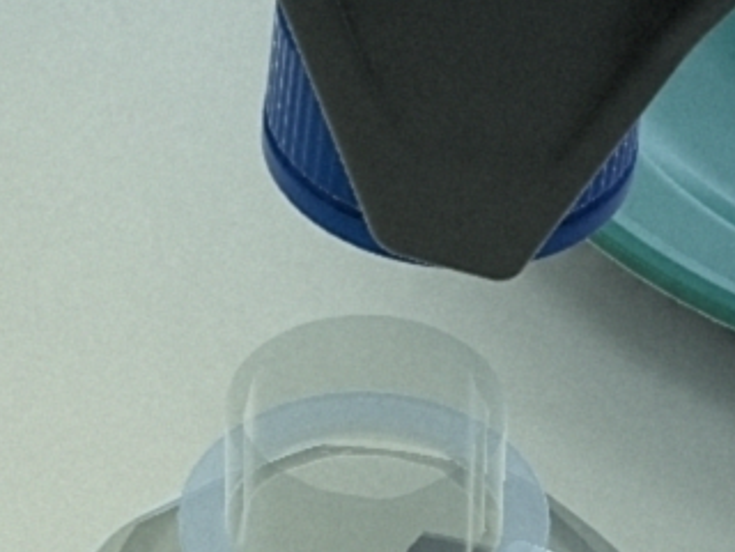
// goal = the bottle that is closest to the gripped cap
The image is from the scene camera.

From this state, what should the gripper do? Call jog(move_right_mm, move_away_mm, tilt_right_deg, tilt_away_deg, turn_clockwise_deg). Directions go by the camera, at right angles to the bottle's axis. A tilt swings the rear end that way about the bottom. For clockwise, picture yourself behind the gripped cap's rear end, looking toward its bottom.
jog(-6.2, -0.8, -4, -1, 0)

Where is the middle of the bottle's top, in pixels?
(365, 408)

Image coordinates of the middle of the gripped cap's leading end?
(447, 148)

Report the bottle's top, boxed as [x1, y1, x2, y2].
[227, 315, 505, 505]

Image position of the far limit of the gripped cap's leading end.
(449, 32)

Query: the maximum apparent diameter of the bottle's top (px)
278 px

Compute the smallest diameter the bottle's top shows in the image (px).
189 px

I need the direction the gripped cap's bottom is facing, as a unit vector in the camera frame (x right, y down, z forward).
[-0.04, 0.72, 0.69]

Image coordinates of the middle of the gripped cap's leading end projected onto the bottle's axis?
(370, 152)

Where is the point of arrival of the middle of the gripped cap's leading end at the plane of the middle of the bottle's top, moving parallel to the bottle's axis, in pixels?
(439, 404)
